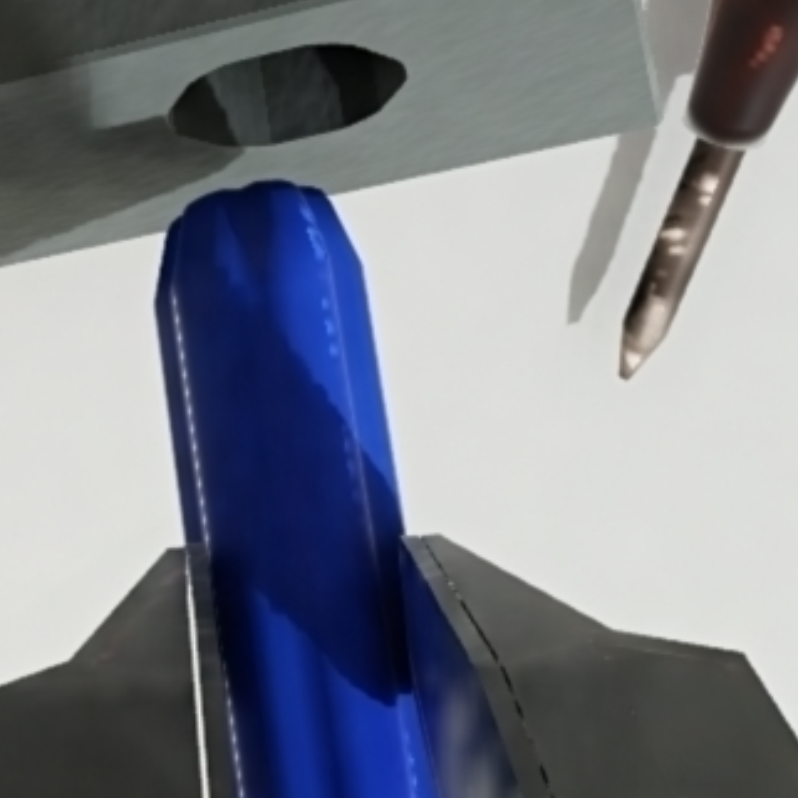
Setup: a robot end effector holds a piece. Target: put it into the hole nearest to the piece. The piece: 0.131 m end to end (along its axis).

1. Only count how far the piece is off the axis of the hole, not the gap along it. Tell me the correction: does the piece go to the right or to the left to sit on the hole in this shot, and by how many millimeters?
To the right, 4 millimeters
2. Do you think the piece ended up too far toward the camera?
No
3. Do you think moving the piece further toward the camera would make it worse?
No
